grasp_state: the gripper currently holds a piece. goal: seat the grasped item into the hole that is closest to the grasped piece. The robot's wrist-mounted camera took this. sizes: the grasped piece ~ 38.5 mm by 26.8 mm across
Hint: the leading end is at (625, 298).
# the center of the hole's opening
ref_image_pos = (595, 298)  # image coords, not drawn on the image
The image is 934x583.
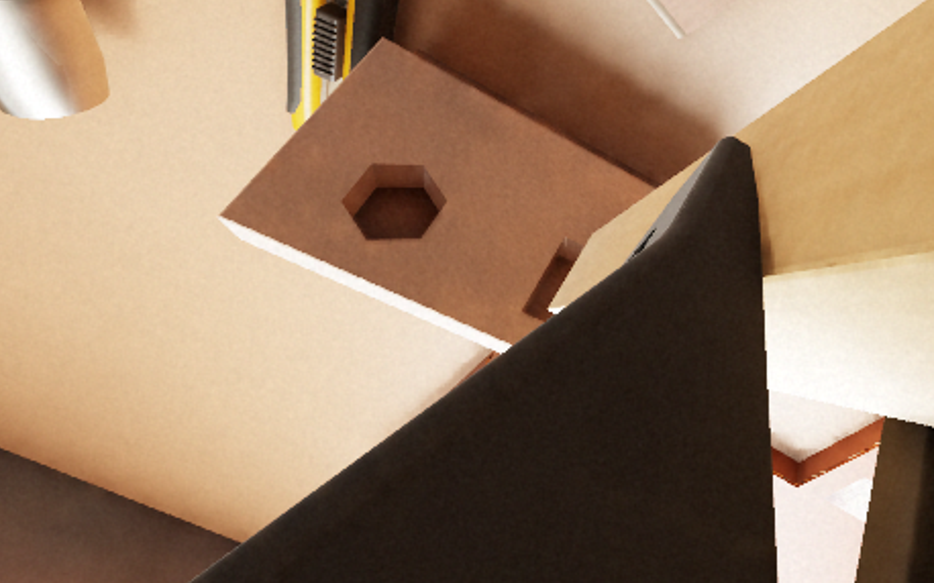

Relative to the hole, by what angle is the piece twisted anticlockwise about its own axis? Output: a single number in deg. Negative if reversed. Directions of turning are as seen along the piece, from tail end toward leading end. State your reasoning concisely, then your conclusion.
Across its leading end, its midline runs from (603, 337) to (645, 261)
Matched to the hole, that would run from (604, 338) to (645, 260)
So it's rolled about 1° clockwise
=> -1
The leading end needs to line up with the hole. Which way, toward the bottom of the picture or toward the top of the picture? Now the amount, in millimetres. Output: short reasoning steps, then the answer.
Leading end at (625, 298), hole at (595, 298)
Gap along the axis ≈ 48.1 mm
Pushed straight in, it lands at (592, 317)
Its miss has a component of 19.3 px toward the bottom of the picture
Scale that way ≈ 2.66 px/mm
Offset = 19.3 / 2.66 = 7.3 mm
=> Up, 7.3 mm
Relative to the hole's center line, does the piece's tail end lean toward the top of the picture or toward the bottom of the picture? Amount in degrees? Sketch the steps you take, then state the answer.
Leading end at (625, 298)
50 mm back along its center line: (668, 292)
If it were straight, that would be at (676, 269)
The difference has a component of 23.1 px toward the bottom of the picture
At about 3.96 px/mm, that's 23.1 / 3.96 = 5.8 mm
Its tail end leans asin(5.8 / 50) = 7° that way, so its leading end points toward the top of the picture
=> Down, 7°
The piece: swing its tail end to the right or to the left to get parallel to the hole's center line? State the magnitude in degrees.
Right, 2°
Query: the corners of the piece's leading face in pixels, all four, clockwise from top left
(593, 232), (695, 288), (657, 364), (546, 309)
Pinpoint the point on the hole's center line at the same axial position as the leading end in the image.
(628, 276)
